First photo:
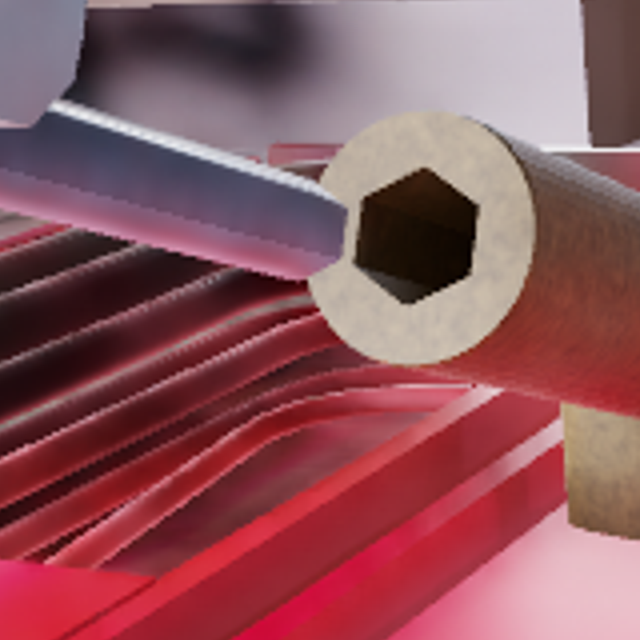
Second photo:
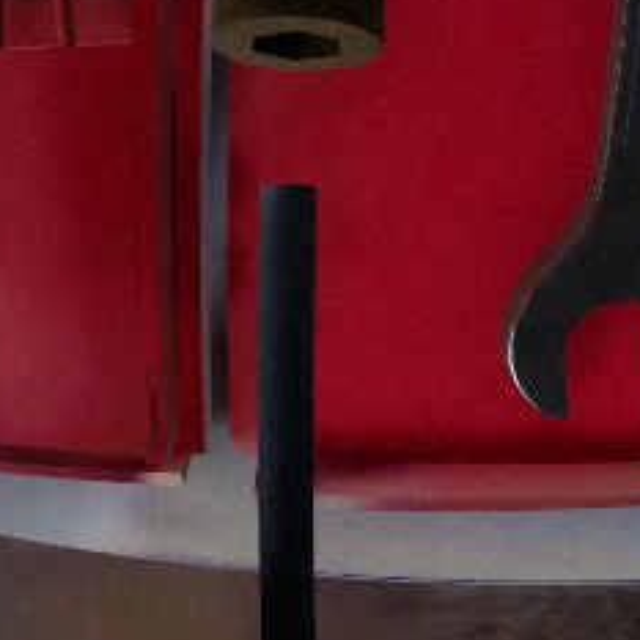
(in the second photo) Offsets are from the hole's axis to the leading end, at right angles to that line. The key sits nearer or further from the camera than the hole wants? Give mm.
Further, 1.8 mm.

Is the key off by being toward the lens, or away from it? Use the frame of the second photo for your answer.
Away from the lens, 1.8 mm.
